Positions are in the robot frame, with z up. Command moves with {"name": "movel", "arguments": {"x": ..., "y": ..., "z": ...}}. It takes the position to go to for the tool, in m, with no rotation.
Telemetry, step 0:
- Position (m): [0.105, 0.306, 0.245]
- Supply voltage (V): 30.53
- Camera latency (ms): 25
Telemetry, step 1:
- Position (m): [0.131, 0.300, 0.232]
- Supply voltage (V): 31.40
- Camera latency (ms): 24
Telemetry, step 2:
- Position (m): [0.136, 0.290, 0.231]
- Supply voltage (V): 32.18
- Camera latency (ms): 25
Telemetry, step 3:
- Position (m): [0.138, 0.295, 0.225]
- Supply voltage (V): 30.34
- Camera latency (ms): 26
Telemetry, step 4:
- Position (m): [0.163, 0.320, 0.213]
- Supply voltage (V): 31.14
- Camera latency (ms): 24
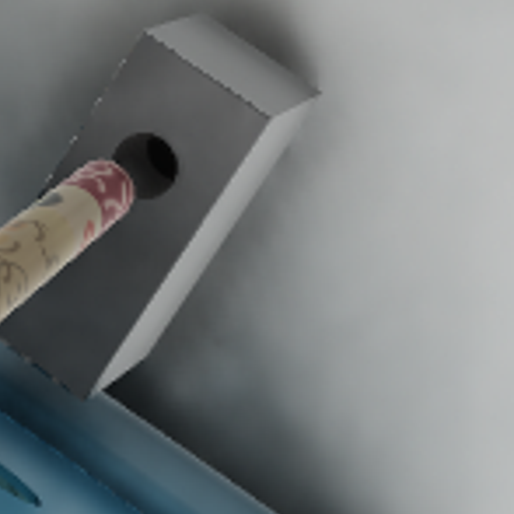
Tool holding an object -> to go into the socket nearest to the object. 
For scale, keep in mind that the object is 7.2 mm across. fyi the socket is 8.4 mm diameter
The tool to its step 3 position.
{"name": "movel", "arguments": {"x": 0.138, "y": 0.295, "z": 0.225}}

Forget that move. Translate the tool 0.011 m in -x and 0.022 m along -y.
{"name": "movel", "arguments": {"x": 0.152, "y": 0.298, "z": 0.213}}
